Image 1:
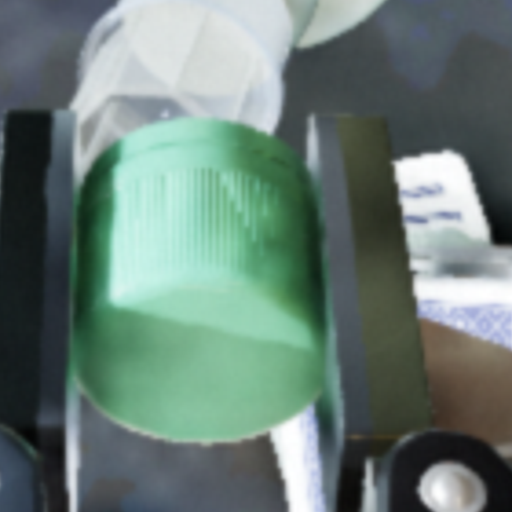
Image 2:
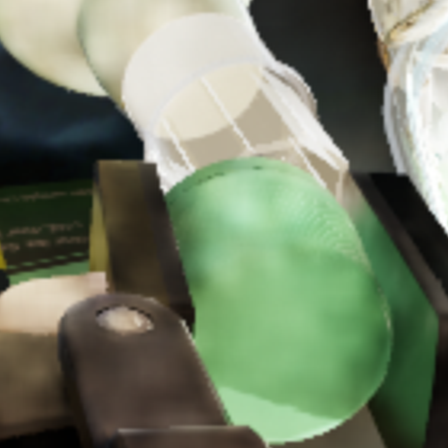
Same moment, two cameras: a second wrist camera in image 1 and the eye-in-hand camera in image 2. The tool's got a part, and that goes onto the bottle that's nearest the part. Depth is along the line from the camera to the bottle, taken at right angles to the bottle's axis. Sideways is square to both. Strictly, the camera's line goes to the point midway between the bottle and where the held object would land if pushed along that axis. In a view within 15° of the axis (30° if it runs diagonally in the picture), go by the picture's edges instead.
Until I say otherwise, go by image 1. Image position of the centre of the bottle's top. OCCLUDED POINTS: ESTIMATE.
[149, 160]
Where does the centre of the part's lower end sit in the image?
[197, 203]
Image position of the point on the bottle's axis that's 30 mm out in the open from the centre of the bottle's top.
[72, 343]
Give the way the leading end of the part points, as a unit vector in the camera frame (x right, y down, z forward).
[0.03, -0.62, 0.78]
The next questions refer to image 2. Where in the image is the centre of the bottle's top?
[275, 203]
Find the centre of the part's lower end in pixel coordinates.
[244, 249]
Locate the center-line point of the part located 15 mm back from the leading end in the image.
[267, 318]
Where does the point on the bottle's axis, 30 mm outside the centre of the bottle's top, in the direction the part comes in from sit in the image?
[386, 372]
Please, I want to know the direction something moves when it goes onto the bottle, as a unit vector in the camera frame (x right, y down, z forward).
[-0.20, -0.46, 0.87]
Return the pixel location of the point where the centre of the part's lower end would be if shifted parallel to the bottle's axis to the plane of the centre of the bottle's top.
[223, 212]
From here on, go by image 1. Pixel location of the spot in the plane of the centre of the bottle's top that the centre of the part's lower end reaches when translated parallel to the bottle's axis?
[211, 164]
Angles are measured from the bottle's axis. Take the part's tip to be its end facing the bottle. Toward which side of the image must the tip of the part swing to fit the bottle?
Right
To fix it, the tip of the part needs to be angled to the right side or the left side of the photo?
It needs to be angled to the right side.
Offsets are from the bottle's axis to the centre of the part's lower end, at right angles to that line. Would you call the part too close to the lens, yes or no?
Yes
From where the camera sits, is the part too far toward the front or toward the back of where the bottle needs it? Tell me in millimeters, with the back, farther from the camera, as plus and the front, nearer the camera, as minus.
-2.6 mm
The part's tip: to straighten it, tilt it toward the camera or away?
Away, by 5.3°.
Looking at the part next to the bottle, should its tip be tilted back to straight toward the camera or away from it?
Its tip should be tilted back away from the camera.
